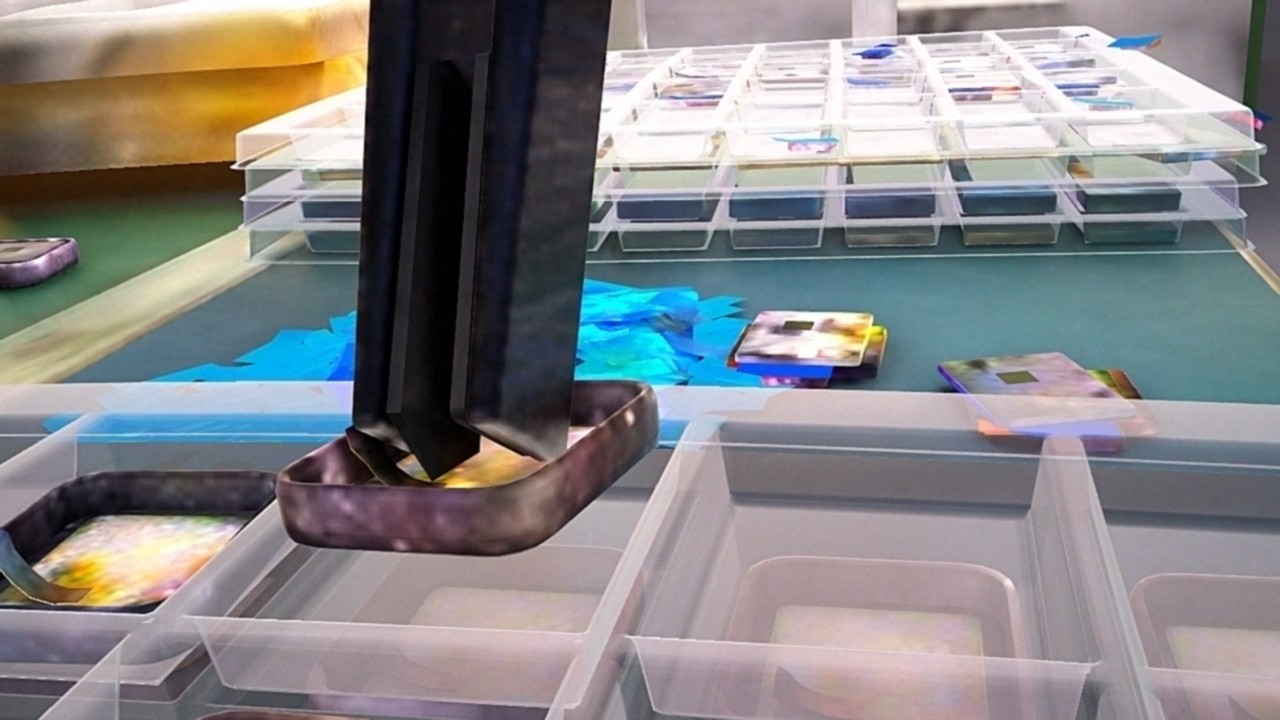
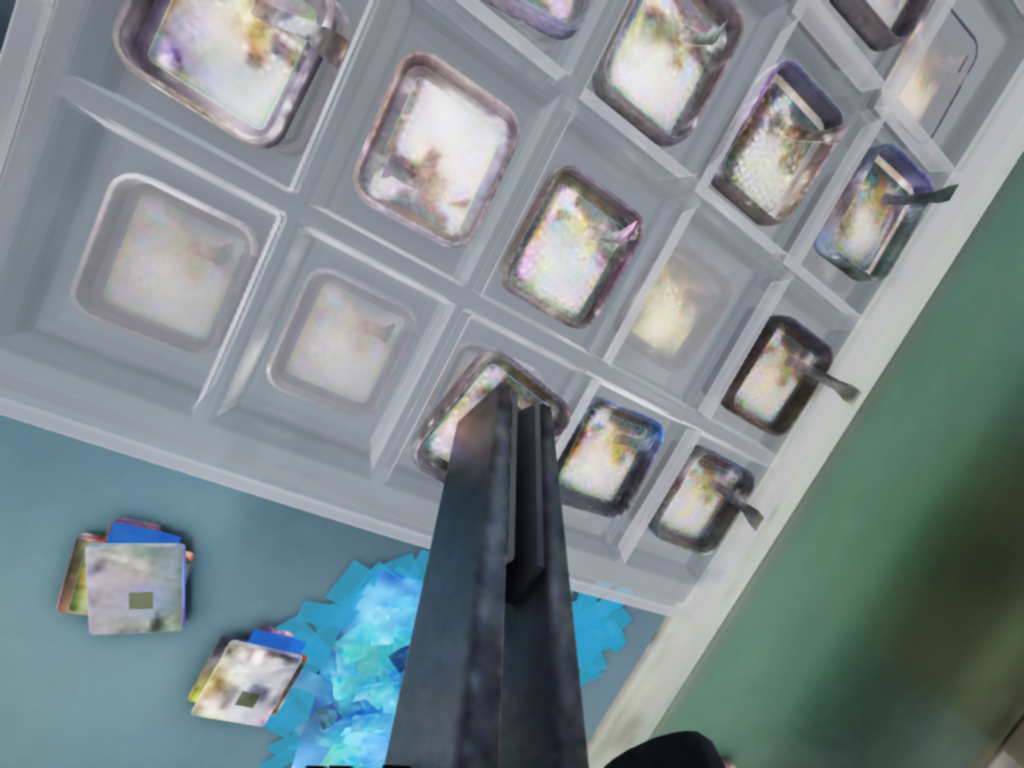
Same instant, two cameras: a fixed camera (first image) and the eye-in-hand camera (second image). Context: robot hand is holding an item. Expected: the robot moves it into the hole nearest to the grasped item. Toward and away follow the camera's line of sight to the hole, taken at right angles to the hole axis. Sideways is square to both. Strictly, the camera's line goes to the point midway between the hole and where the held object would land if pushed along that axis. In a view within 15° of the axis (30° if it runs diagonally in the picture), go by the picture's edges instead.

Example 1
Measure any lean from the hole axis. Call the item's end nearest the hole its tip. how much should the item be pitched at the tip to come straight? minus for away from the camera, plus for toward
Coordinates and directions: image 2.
-5.9°
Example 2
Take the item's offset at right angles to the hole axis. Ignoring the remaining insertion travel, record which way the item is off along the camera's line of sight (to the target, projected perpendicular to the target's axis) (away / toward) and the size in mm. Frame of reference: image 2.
Toward, 3.0 mm
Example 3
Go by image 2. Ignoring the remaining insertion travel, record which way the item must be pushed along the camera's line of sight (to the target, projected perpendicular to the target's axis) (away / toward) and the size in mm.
Away, 3.0 mm
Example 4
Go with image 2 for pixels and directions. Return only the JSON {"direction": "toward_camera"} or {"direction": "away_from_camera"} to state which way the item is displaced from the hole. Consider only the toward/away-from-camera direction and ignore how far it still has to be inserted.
{"direction": "toward_camera"}
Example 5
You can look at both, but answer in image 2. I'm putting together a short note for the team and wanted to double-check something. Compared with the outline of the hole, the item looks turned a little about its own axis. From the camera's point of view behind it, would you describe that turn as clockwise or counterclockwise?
Clockwise
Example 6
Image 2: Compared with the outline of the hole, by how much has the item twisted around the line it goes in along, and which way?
Clockwise, 11.3°.
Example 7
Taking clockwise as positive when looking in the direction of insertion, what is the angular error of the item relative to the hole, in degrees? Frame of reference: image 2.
11.3°
